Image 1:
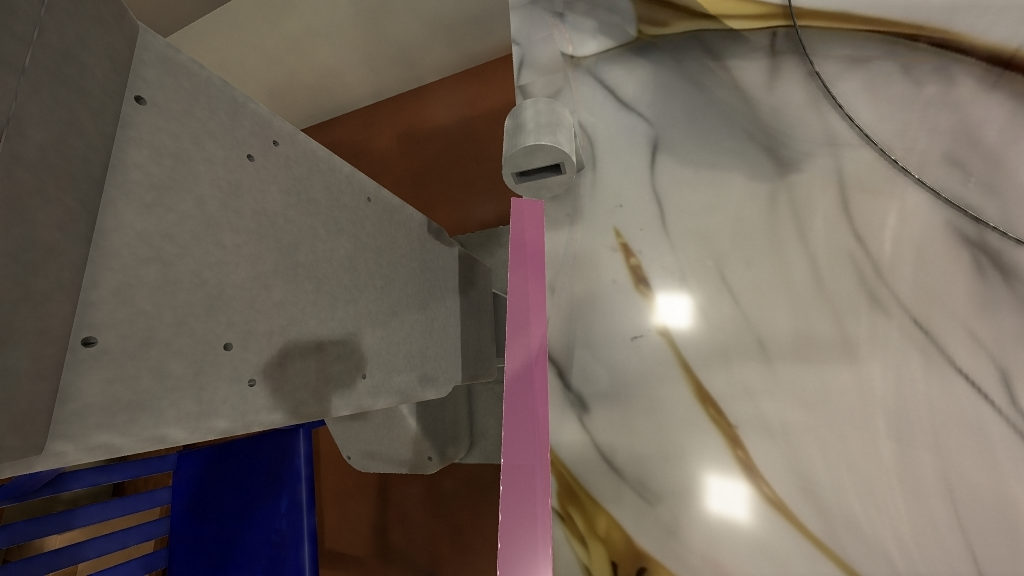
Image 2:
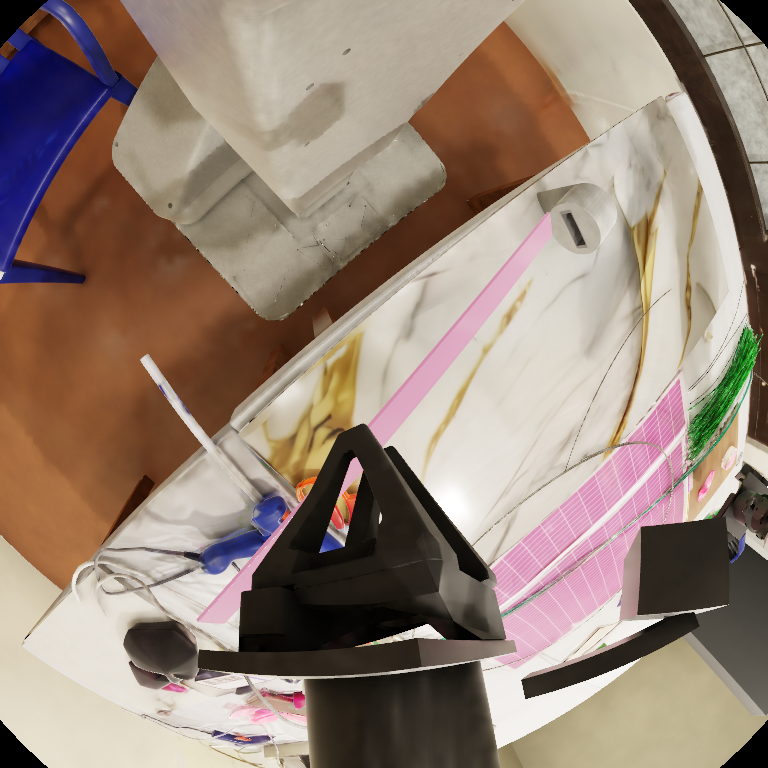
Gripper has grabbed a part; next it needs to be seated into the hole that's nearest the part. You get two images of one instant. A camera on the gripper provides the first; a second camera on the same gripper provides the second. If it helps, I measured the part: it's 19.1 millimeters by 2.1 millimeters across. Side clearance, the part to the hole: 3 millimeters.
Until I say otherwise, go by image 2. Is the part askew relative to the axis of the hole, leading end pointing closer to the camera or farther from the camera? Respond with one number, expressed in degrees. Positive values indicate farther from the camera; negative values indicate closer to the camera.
2
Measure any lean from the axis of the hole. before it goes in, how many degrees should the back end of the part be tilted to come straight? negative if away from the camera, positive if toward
-2°
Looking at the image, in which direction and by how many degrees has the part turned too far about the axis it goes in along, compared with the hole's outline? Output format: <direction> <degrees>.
clockwise 26
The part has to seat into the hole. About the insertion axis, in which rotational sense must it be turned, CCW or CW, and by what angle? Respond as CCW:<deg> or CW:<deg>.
CCW:26
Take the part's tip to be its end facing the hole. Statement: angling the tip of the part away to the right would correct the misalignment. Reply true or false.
true
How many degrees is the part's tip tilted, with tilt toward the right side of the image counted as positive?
-3°
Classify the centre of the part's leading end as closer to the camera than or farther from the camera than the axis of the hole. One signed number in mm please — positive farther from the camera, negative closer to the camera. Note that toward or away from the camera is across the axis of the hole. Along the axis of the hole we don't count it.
6.5
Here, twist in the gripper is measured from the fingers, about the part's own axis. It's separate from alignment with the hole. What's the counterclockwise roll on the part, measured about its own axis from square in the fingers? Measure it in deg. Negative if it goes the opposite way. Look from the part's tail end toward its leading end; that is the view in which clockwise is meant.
-11
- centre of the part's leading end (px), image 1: (527, 199)
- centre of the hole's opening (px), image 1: (538, 173)
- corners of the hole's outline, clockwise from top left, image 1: (514, 173), (559, 163), (562, 174), (519, 183)
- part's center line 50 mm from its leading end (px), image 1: (527, 271)
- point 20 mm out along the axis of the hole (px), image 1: (538, 202)
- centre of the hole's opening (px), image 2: (573, 229)
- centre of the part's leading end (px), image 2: (550, 223)
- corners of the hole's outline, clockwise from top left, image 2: (561, 214), (570, 212), (585, 244), (576, 245)
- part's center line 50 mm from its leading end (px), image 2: (518, 263)
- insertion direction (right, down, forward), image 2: [0.68, -0.71, 0.19]
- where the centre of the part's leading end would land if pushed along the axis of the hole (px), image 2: (553, 220)
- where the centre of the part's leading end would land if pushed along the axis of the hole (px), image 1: (527, 192)
